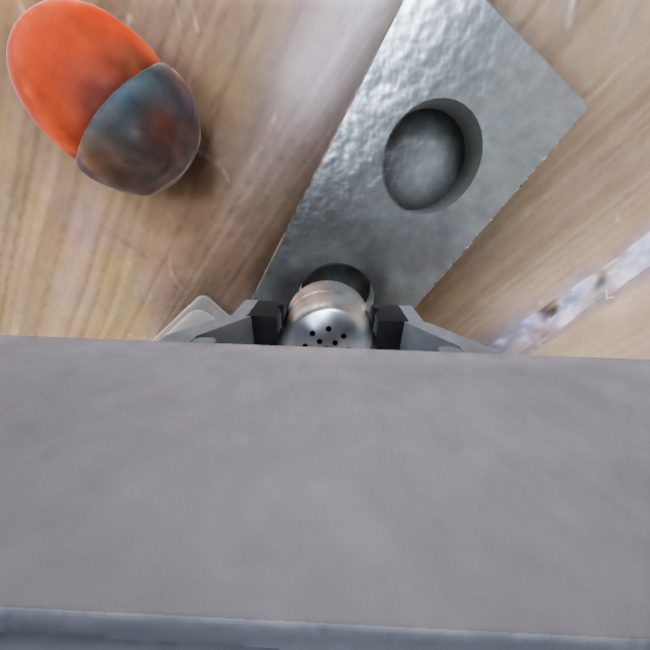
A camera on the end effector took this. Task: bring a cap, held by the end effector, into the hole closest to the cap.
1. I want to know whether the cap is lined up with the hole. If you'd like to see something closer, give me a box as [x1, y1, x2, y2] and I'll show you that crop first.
[240, 220, 410, 390]
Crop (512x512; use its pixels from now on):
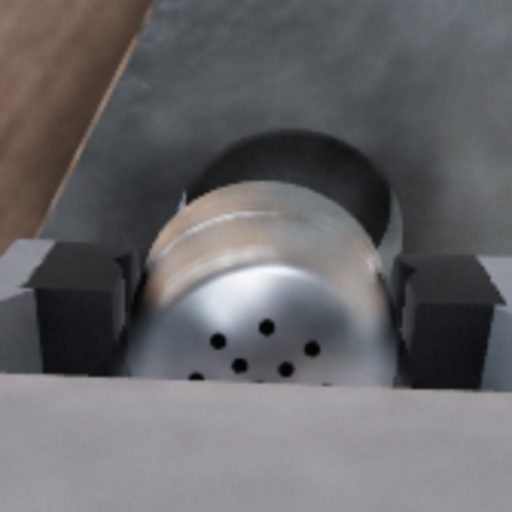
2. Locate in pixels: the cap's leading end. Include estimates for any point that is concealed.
[263, 300]
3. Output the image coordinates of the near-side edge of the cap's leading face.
[264, 181]
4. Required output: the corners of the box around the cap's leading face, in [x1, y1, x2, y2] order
[141, 181, 385, 405]
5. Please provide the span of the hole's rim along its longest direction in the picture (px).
227 px
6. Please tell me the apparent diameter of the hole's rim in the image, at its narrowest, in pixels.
209 px
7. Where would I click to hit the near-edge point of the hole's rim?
[291, 128]
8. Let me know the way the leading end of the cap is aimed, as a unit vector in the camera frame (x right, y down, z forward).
[0.02, -0.43, 0.90]
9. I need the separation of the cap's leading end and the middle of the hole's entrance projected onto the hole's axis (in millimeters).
14.1 mm
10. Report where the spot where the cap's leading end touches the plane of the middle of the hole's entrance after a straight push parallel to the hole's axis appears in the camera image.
[265, 256]
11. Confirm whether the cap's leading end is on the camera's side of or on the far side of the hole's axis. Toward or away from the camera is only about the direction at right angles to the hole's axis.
Far side
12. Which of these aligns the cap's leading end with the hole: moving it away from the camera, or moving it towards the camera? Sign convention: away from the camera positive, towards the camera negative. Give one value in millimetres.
-2.4
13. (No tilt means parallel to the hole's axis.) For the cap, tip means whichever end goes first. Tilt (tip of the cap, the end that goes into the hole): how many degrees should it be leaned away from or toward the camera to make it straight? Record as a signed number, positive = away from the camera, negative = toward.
-4°
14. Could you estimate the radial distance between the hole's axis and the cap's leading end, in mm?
4.2 mm
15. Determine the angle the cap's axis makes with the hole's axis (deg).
4°
